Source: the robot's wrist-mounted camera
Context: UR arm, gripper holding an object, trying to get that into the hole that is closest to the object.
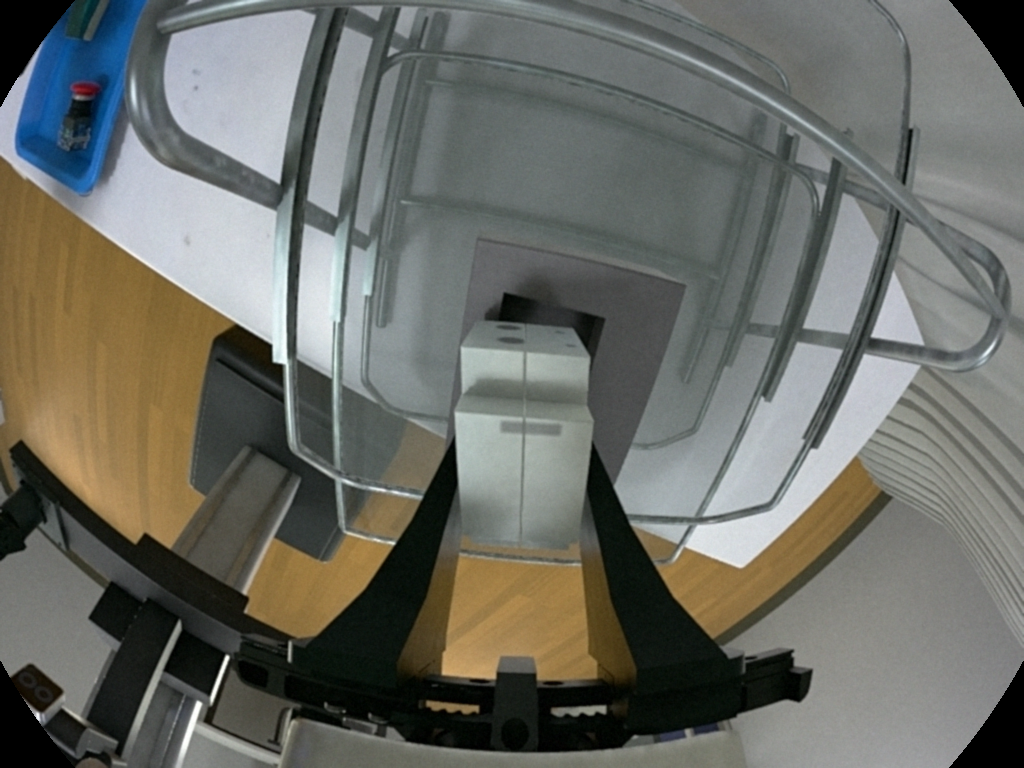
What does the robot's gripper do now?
Tilt the object's tail end 3.8° right and 3.6° away from the camera, pivoting on its leading end. Turn it 10.3° clockwise, as seen from its tail end. Shift the object 5.0 mm right and 2.0 mm towards the camera. Then slide it straight in.
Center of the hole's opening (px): (534, 396)
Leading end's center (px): (523, 412)
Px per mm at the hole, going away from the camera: 2.3
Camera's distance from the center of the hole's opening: 15.2 cm
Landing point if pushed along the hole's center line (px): (521, 403)
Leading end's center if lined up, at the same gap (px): (535, 405)
